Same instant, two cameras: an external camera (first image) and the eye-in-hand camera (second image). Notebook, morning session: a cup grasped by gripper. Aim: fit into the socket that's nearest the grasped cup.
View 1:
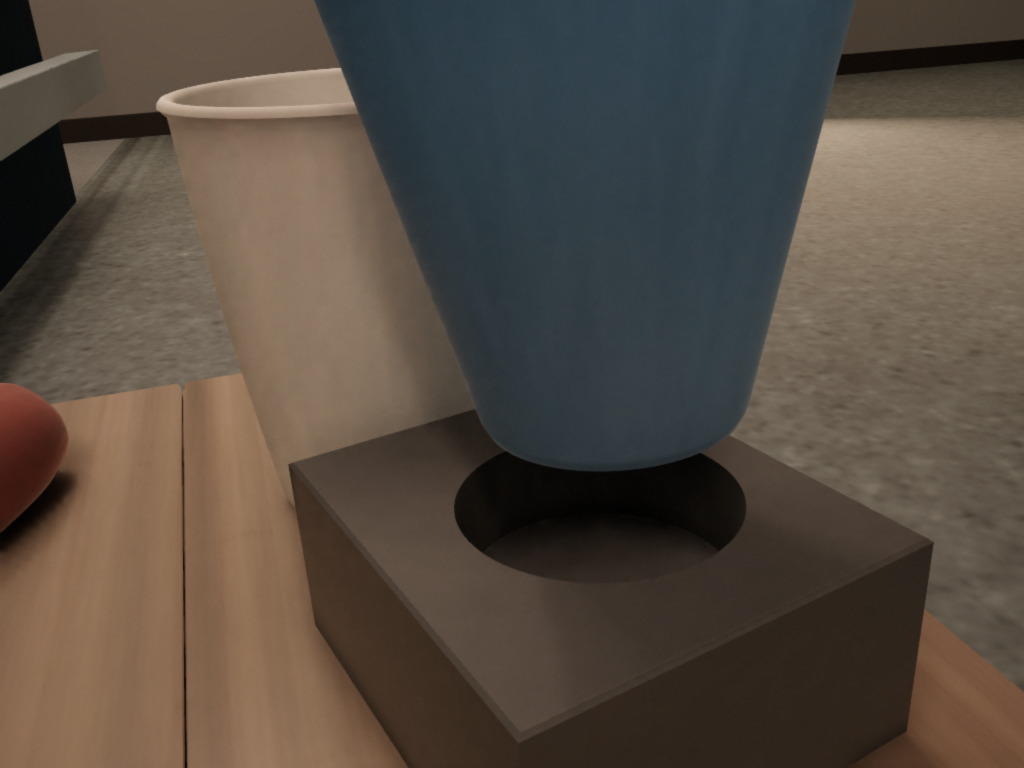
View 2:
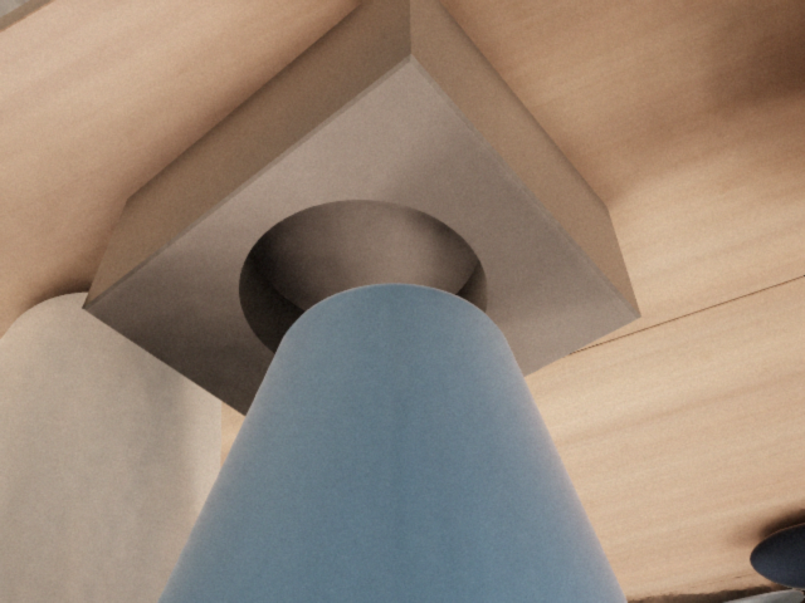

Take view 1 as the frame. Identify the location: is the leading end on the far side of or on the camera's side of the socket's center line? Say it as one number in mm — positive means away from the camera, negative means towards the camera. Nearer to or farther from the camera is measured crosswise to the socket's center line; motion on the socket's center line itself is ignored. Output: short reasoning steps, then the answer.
View 1: leading end at (612, 414), socket at (598, 497)
View 2: leading end at (394, 358), socket at (363, 300)
Let g be the gap along the axis, d the offset away from view 1's camera, and s the offset to the right in view 1
s ≈ 2.7 mm
In view 1 it looks 13.3 mm out along the axis: 0.86 g + 0.51 d = 13.3
In view 2 it looks 6.2 mm across the axis (right is positive): -0.99 d - 0.14 s = 6.2
Solving: g = 19.4 mm, d = -6.6 mm
Answer: -6.6
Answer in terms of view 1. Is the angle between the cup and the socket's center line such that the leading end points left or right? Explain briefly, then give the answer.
Leading end at (612, 414)
50 mm back along its center line: (591, 94)
If it were straight, that would be at (608, 93)
The difference has a component of 17.4 px left
At about 7.14 px/mm, that's 17.4 / 7.14 = 2.4 mm
Its back end leans asin(2.4 / 50) = 3° that way, so its leading end points right
Answer: Right
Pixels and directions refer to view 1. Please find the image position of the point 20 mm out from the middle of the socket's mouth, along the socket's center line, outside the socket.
(595, 394)
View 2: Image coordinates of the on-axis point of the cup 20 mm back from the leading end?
(394, 449)
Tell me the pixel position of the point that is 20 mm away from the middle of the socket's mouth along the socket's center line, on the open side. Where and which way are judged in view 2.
(360, 373)
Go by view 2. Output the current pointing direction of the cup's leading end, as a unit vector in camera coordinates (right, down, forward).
[0.00, -0.71, 0.70]
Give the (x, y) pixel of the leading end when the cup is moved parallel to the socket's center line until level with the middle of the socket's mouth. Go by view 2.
(395, 289)
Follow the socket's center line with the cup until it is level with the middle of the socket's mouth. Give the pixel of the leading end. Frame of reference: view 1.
(614, 517)
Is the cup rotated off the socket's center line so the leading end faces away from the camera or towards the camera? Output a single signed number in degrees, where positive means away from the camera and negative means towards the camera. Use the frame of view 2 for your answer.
-3
